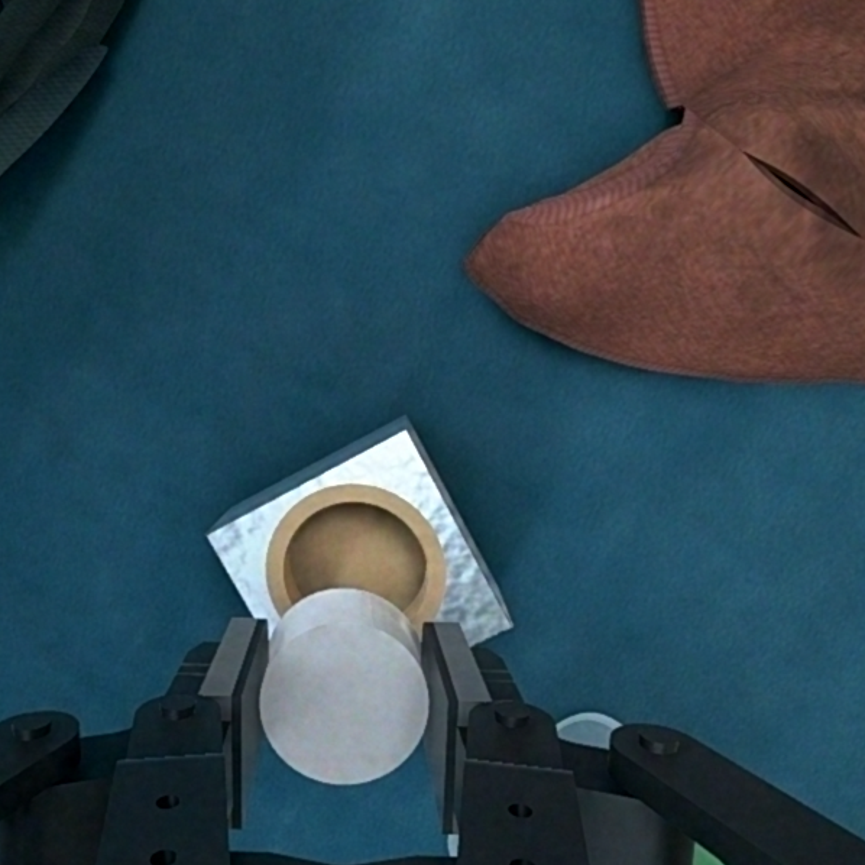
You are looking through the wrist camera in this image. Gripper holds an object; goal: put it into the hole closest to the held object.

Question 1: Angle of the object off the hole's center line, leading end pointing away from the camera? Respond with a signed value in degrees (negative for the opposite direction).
4

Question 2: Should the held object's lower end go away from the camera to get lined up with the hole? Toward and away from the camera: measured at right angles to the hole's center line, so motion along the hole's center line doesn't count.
no

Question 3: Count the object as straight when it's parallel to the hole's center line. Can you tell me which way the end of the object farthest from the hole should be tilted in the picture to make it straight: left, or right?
Left

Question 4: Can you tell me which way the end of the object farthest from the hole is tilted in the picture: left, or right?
Right
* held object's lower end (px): (345, 667)
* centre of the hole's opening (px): (355, 573)
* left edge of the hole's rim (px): (282, 560)
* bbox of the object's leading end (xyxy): [265, 588, 425, 745]
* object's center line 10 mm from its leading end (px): (344, 686)
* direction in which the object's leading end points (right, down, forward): [0.02, -0.11, 0.99]
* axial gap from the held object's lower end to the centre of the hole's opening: 23.6 mm
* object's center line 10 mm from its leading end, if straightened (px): (341, 689)
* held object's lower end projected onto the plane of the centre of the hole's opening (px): (352, 625)
